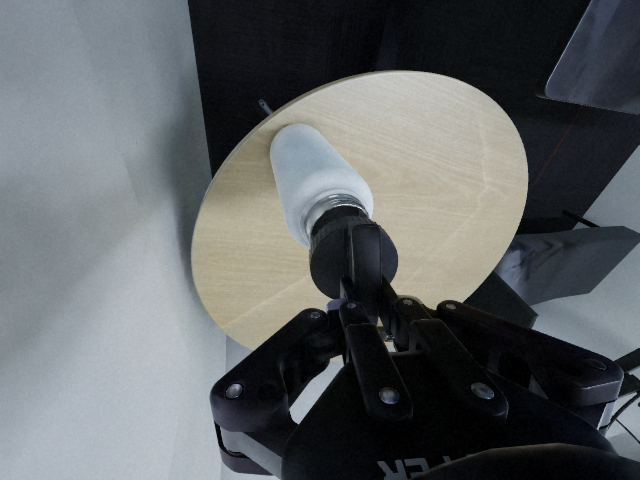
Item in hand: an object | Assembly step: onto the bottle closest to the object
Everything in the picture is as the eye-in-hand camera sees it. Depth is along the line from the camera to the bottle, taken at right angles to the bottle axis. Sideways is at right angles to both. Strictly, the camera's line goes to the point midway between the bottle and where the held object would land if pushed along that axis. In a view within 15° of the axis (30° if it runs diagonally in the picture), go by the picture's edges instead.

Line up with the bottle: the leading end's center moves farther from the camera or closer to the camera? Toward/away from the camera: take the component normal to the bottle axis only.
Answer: closer
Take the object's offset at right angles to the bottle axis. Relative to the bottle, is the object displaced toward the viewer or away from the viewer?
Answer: Away from the viewer
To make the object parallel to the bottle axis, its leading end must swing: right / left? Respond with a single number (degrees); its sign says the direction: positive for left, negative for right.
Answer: 4
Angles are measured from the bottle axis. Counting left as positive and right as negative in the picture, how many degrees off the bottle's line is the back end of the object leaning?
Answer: 4°
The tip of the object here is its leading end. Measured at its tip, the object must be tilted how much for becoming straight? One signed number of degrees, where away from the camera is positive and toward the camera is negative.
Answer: -15°
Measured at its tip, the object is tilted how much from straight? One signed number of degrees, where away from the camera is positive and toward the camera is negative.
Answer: +15°
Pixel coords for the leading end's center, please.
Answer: (350, 254)
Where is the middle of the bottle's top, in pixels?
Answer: (340, 233)
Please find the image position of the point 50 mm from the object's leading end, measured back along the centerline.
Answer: (362, 289)
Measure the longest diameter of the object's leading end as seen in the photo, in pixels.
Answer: 83 px
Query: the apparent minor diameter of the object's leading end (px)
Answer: 72 px
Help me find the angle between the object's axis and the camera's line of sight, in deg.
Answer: 29°
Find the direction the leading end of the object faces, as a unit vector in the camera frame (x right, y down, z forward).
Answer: [-0.06, -0.41, 0.91]
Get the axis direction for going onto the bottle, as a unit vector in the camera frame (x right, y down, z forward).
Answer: [-0.23, -0.57, 0.79]
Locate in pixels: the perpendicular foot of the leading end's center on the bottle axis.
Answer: (348, 246)
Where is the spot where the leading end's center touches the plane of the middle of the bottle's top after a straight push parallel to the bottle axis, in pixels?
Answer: (342, 240)
